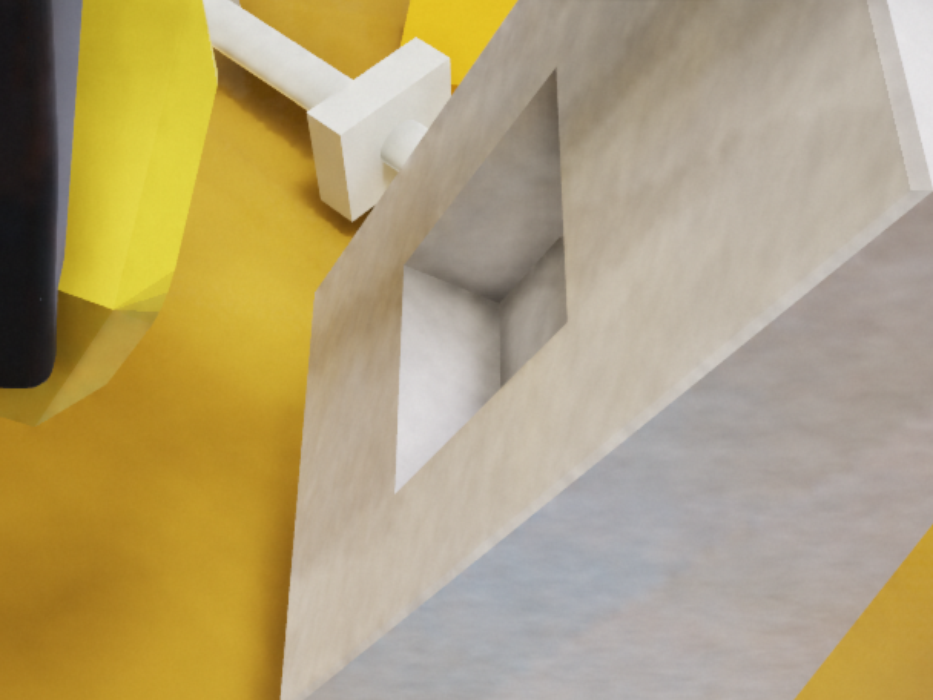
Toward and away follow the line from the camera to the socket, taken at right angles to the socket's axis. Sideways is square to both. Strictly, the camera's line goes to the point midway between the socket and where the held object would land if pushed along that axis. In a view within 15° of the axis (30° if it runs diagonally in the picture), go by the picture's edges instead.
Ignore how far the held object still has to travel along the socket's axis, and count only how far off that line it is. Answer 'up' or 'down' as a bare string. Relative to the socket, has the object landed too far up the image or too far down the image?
down
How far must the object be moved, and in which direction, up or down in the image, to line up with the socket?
6.6 mm up
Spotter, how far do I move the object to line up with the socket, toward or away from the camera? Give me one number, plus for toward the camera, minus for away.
-6.9 mm
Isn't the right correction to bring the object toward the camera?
No
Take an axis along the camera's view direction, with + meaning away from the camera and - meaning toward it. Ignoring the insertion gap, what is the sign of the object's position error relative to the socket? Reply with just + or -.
-
